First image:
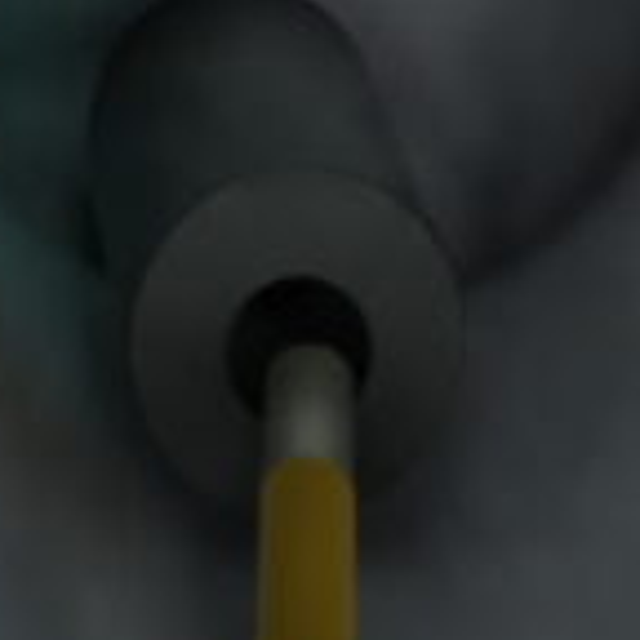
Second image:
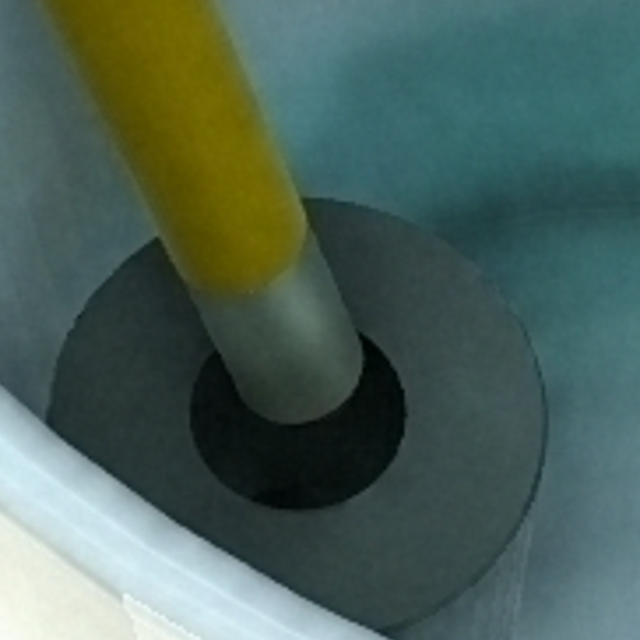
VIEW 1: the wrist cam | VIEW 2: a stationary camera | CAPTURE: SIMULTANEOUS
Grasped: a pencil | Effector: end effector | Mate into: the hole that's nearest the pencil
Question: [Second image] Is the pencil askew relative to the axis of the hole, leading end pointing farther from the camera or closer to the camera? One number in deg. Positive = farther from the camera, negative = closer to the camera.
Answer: -4.8
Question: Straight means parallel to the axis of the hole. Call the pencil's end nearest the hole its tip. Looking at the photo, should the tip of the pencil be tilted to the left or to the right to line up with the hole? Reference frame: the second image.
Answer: To the left.
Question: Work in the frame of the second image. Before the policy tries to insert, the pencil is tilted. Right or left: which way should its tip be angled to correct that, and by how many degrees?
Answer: Left, 13.9 degrees
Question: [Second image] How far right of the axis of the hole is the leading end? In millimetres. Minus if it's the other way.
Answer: 1
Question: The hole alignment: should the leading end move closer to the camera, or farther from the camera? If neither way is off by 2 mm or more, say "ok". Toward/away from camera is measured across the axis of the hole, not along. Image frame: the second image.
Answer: ok
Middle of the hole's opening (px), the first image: [299, 355]
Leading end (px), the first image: [309, 369]
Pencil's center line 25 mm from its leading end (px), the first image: [306, 588]
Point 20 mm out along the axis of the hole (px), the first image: [335, 474]
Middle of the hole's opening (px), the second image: [298, 411]
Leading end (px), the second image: [308, 385]
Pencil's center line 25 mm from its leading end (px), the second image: [184, 119]
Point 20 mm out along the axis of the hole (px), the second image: [297, 234]
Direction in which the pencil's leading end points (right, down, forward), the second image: [0.21, 0.51, 0.83]
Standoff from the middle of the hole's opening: 4 mm
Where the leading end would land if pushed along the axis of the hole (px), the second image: [308, 414]
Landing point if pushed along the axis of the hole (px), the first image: [303, 348]
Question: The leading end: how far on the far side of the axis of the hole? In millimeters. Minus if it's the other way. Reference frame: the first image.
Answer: 0
